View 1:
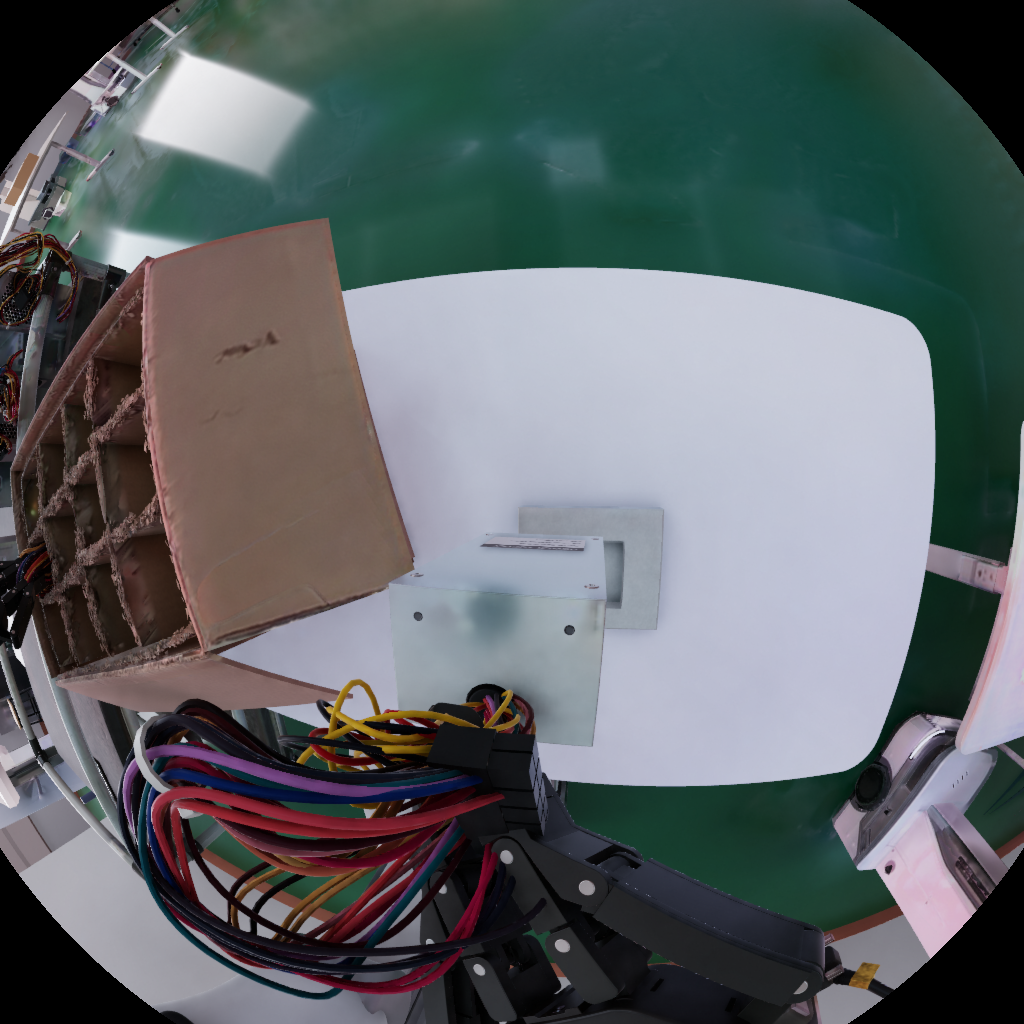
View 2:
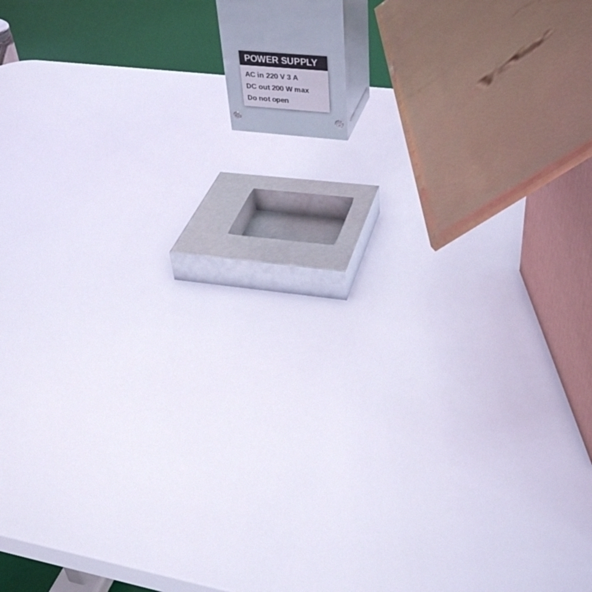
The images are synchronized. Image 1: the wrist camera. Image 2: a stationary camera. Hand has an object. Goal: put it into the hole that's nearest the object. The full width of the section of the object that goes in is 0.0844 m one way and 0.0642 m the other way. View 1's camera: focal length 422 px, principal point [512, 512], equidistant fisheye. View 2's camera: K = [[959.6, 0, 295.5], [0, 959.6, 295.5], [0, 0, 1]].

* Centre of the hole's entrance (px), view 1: [578, 574]
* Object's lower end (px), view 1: [542, 578]
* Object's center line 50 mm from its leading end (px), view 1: [531, 598]
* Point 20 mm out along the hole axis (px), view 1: [577, 579]
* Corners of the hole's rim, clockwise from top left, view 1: [533, 539], [625, 540], [621, 608], [533, 605]
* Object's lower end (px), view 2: [302, 113]
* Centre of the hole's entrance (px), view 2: [291, 215]
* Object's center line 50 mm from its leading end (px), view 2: [297, 46]
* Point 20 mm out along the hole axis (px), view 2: [289, 194]
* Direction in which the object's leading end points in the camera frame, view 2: [0.07, 0.78, 0.62]
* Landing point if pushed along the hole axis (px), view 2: [311, 233]
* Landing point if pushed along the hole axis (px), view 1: [556, 552]
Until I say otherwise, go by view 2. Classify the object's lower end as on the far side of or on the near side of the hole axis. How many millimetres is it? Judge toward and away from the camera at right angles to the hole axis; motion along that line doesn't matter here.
Near side, 26.9 mm
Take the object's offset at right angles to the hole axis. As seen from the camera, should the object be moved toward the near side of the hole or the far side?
far
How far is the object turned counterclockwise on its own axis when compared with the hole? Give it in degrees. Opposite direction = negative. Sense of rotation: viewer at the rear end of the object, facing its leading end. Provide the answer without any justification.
-0.9
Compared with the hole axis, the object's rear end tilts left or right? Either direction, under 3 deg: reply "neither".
neither
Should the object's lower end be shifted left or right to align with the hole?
Left
